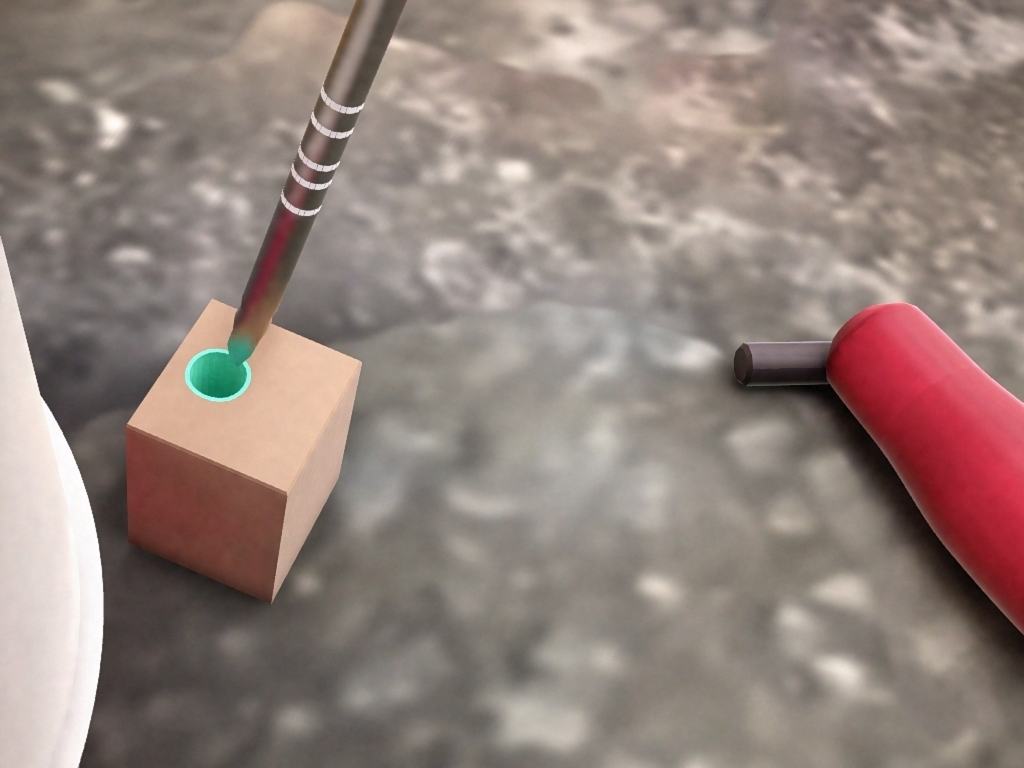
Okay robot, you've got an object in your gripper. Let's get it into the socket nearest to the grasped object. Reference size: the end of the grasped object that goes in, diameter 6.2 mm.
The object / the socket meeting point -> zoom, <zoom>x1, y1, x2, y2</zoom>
<zoom>180, 280, 340, 440</zoom>
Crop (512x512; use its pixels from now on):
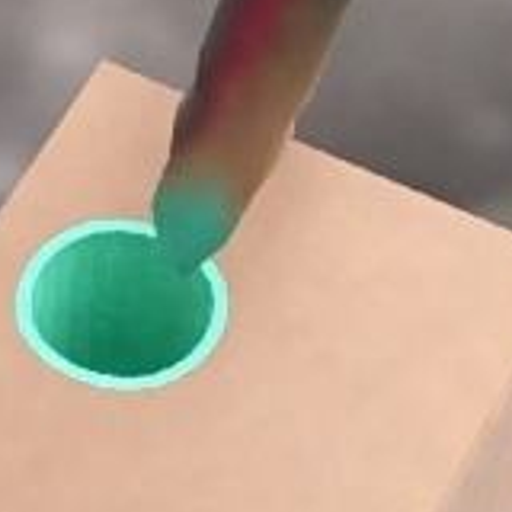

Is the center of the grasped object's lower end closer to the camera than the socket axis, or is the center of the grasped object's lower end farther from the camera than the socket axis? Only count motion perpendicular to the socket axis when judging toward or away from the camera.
farther

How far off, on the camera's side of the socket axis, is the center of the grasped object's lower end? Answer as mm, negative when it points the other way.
-2.1

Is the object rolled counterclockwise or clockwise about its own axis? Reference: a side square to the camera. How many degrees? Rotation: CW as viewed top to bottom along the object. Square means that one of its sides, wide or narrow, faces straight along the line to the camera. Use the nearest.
clockwise, 7 degrees

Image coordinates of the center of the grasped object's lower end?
[176, 269]

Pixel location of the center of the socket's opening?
[122, 303]

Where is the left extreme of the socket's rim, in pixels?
[28, 296]

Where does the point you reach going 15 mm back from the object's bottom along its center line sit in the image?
[242, 107]

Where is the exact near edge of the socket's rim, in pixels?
[116, 378]

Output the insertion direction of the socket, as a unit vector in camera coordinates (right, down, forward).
[-0.21, 0.58, 0.79]

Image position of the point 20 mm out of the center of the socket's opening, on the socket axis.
[137, 75]

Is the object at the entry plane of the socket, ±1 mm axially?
yes

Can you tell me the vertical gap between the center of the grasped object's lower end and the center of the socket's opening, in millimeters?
0.6 mm

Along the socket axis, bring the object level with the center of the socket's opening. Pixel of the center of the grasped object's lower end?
[176, 276]

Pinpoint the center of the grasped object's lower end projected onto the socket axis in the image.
[122, 296]

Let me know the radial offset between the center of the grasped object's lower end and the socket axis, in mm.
3.5 mm
